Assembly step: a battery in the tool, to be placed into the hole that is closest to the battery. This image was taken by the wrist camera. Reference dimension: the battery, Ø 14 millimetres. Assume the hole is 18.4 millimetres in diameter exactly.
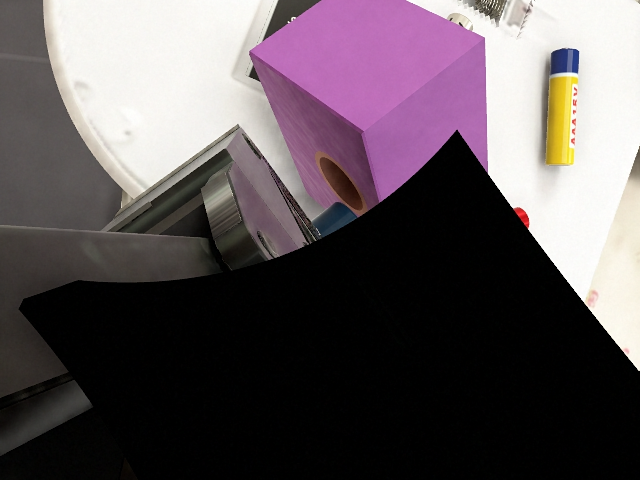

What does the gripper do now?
Move the battery 10 mm up in the image and 7 mm farther from the camera. Then push it straight in.
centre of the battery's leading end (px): (353, 221)
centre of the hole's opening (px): (340, 184)
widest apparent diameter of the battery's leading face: 53 px
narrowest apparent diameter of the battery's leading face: 14 px
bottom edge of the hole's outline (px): (361, 210)
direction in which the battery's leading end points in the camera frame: [0.77, -0.60, 0.20]
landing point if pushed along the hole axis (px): (369, 207)
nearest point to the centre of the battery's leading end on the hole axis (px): (324, 196)
